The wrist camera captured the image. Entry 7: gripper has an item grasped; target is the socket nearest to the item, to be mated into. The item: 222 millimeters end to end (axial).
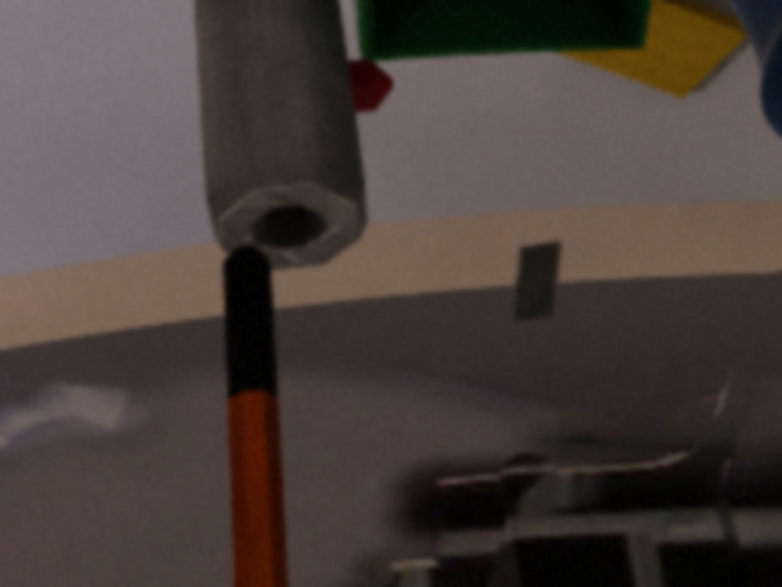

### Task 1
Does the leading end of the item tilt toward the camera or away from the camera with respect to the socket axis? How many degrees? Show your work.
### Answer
If it were straight, the item would be seen about 52° from end-on
It's seen about 51° from end-on
Its back end leans 52 - 51 = 1° toward the camera, so its leading end points away from the camera
Answer: away, 1 degree
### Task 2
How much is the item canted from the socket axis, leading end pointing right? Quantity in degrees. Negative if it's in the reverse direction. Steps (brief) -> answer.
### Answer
Leading end at (246, 252)
50 mm back along its center line: (259, 543)
If it were straight, that would be at (268, 544)
The difference has a component of 9.3 px left
At about 7.52 px/mm, that's 9.3 / 7.52 = 1.2 mm
Its back end leans asin(1.2 / 50) = 1° that way, so its leading end points right
Answer: 1
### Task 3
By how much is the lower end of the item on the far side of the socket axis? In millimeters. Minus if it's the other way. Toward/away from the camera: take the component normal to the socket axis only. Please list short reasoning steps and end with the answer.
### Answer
Leading end at (246, 252), socket at (290, 229)
Gap along the axis ≈ 7.0 mm
Pushed straight in, it lands at (243, 217)
Its miss has a component of 15.9 px toward the camera
Scale that way ≈ 3.99 px/mm
Offset = 15.9 / 3.99 = 4.0 mm
Answer: -4.0
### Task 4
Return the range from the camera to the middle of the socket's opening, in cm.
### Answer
23.4 cm
